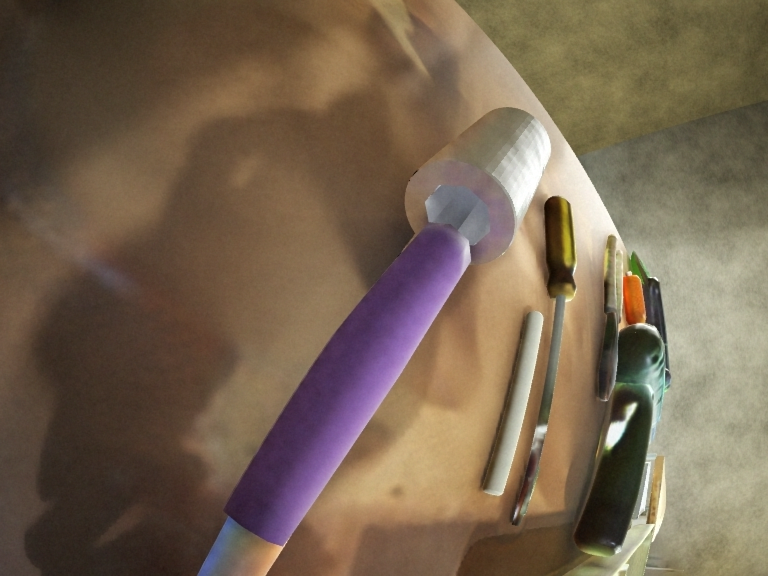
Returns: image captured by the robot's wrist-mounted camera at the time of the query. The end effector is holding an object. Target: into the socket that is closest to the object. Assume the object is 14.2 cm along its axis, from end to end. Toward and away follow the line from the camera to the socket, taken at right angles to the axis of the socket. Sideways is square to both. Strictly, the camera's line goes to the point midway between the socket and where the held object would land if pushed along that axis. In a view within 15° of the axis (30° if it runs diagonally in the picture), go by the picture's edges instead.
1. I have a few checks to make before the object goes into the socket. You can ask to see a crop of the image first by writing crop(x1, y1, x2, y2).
crop(300, 200, 570, 470)
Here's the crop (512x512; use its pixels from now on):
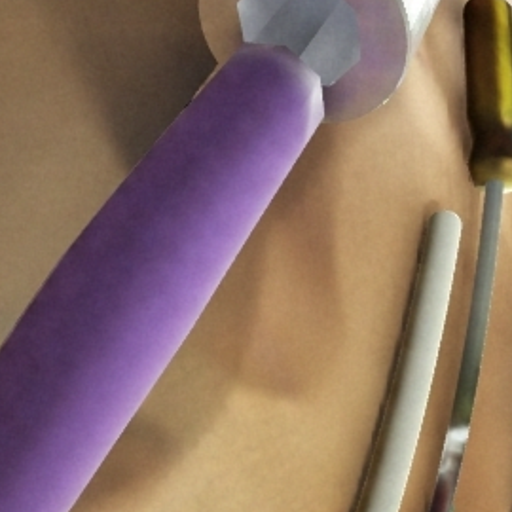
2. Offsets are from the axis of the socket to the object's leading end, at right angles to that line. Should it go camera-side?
Yes.
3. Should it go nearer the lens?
Yes
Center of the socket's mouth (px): (297, 30)
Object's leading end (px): (272, 89)
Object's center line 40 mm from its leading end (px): (66, 368)
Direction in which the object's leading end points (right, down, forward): [0.50, -0.61, 0.61]
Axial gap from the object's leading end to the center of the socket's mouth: 1.7 mm
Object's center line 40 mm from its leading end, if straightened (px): (63, 367)
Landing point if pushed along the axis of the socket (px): (278, 82)
